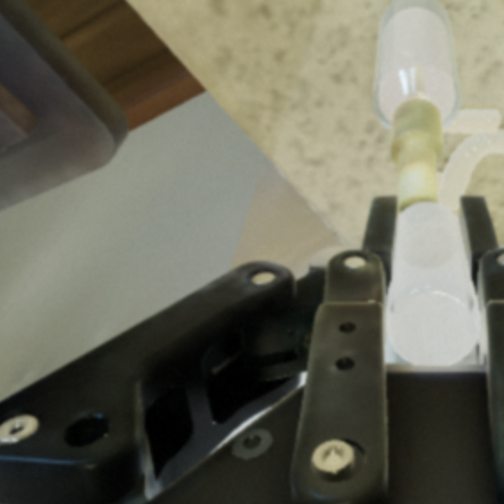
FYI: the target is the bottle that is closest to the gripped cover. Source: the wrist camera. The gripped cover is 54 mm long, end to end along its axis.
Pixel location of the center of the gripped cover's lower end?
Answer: (427, 235)
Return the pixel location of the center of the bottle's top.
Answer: (418, 210)
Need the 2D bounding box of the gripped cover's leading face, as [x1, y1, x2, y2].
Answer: [391, 201, 462, 268]
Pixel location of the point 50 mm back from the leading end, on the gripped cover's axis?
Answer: (432, 315)
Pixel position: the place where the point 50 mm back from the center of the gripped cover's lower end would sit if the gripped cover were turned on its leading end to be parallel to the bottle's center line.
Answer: (430, 389)
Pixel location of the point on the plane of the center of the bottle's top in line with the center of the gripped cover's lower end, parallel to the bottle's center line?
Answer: (426, 223)
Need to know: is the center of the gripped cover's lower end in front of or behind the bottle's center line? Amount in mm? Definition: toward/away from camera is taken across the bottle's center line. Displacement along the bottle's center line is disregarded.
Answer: Behind, 5.4 mm
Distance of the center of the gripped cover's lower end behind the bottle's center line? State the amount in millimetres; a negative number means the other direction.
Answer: 5.4
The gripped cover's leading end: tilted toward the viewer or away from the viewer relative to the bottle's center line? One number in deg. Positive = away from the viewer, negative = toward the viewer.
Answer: 25
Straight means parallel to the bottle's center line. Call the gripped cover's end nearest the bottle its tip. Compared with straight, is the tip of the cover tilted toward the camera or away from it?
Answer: The tip is tilted 25° away from the camera.
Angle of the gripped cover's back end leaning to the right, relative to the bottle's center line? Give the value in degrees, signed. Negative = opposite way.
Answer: 1
